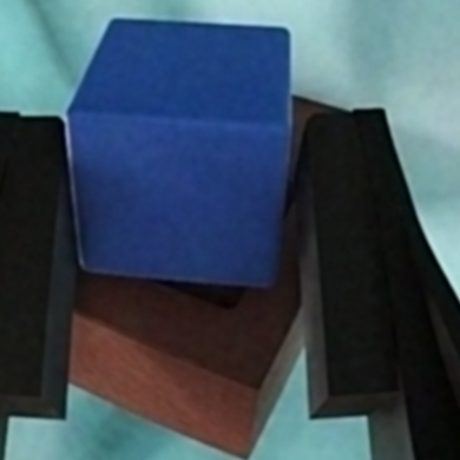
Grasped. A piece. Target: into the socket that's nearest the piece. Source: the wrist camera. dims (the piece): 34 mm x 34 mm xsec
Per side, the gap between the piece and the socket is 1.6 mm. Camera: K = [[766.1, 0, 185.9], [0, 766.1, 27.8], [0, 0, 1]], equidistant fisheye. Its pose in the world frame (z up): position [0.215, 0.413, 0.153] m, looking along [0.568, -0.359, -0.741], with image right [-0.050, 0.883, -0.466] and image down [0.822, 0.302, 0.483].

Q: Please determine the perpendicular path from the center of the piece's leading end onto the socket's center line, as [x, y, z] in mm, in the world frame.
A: [0.3, -4.9, -9.1]
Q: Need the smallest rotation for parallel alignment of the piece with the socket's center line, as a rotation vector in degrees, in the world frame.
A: [0, 6, -3]
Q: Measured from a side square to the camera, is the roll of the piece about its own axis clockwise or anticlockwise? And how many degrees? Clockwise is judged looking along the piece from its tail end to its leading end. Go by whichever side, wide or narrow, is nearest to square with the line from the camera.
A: 7° clockwise
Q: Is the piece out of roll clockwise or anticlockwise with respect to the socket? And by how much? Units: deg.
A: 19° anticlockwise
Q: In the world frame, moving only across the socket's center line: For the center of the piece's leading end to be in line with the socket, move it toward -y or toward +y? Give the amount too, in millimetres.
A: 4.9 mm -y
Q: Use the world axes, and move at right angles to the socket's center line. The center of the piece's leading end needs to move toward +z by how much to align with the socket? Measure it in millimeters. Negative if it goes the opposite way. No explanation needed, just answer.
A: -9.1
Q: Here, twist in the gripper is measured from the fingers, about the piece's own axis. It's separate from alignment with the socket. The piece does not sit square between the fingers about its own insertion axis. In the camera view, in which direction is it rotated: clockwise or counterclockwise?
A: Clockwise
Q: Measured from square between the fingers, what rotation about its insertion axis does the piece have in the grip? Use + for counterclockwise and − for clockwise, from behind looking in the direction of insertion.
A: -6°
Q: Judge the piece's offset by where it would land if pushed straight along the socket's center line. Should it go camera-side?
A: No.
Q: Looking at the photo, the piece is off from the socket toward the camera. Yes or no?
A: Yes
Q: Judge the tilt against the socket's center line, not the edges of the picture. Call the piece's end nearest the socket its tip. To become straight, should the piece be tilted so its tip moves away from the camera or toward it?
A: It should be tilted so its tip moves away from the camera.
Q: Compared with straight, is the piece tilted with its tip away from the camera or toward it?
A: It's tilted with its tip toward the camera.
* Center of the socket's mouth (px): (187, 214)
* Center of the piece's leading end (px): (188, 220)
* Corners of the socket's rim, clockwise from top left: (150, 134), (303, 184), (233, 312), (62, 243)
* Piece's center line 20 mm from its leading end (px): (188, 133)
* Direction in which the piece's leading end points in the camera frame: [0.00, 0.90, 0.44]
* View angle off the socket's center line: 43°
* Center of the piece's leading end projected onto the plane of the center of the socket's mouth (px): (187, 252)
